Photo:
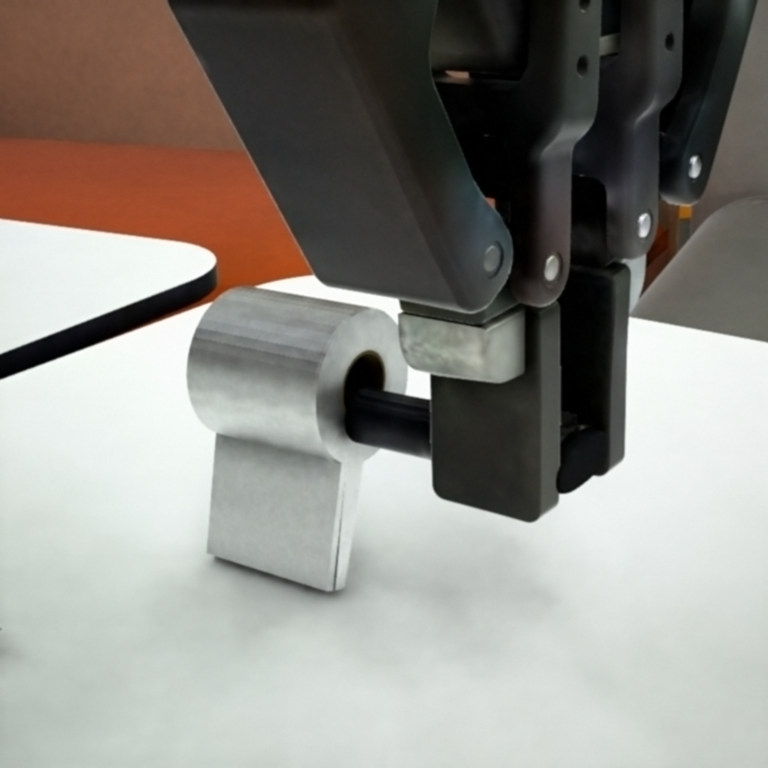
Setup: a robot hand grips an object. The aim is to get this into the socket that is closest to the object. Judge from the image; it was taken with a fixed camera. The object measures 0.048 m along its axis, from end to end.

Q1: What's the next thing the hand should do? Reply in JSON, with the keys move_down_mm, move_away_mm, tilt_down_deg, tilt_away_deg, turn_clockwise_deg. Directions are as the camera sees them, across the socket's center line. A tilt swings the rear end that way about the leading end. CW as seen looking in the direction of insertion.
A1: {"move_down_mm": -5.2, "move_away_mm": -0.5, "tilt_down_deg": 0, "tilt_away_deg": 1, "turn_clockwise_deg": 0}
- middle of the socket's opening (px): [364, 387]
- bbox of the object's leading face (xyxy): [343, 386, 377, 442]
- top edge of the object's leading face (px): [366, 386]
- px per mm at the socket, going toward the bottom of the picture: 5.3
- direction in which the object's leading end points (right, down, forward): [-0.81, -0.16, 0.56]
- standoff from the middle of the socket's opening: 0.0002 m
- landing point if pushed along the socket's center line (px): [359, 414]
